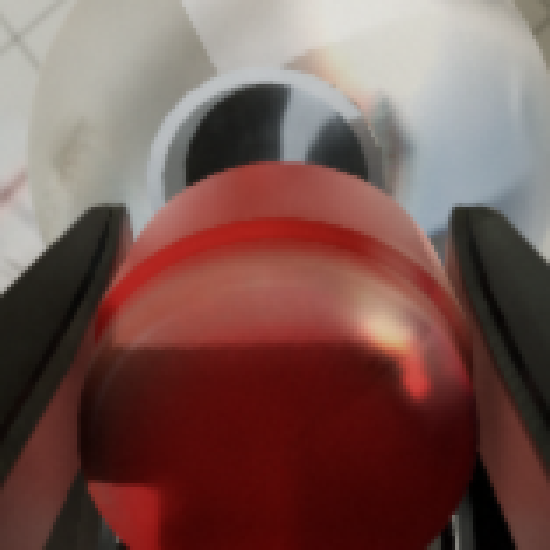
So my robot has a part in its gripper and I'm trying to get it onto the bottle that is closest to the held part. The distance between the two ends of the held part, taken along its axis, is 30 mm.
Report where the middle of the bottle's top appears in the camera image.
(264, 182)
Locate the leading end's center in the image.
(282, 311)
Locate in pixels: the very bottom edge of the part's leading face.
(283, 452)
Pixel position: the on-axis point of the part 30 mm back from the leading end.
(277, 458)
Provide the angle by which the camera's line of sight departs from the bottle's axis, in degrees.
7 deg
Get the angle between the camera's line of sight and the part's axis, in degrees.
19 deg
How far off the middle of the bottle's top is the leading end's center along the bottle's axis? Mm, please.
Unclear when looking along the axis: about 2 to 14 mm. A look from the side would help.
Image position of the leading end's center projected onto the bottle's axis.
(256, 190)
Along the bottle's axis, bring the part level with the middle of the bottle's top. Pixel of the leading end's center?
(289, 293)
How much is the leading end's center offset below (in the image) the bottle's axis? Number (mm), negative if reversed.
+11
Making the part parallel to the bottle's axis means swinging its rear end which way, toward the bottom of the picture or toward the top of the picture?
Up
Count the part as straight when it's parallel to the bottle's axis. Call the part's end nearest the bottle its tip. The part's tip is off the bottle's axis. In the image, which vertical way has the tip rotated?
Up
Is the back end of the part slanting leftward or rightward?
It slants rightward.
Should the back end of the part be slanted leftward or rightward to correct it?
It should be slanted leftward.
